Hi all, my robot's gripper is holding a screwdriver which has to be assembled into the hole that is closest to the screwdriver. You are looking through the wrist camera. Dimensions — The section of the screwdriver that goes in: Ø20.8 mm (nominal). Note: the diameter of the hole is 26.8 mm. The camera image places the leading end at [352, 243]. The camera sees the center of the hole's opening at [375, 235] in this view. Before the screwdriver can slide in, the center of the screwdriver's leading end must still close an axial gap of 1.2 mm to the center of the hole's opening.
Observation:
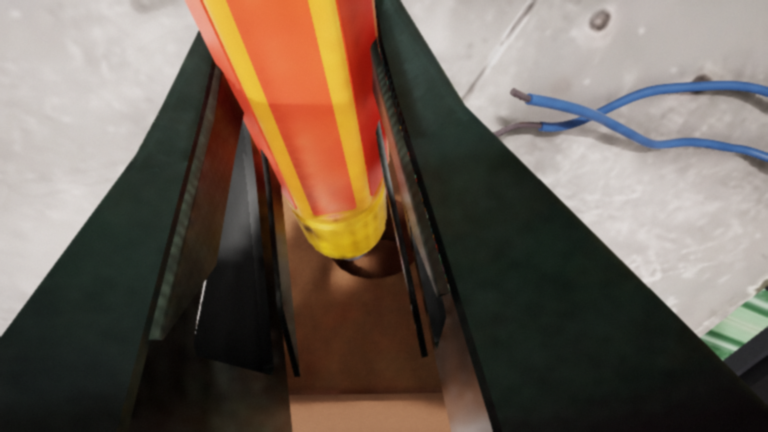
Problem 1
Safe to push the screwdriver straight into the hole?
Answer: No. Tilt the screwdriver's tail end 3° right and 10° farther from the camera, pivoting on its leading end. Shift the screwdriver 6 mm right and 2 mm farther from the camera. Then push it straight in.
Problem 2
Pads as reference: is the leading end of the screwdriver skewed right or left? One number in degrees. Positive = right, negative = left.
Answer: -1
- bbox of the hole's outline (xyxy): [326, 197, 423, 278]
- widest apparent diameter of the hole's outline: 98 px
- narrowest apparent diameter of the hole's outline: 81 px
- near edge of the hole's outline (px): [381, 278]
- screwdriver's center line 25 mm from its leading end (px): [339, 199]
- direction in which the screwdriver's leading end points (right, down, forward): [0.07, 0.44, 0.89]
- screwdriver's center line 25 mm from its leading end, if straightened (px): [342, 183]
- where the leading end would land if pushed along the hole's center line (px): [352, 246]
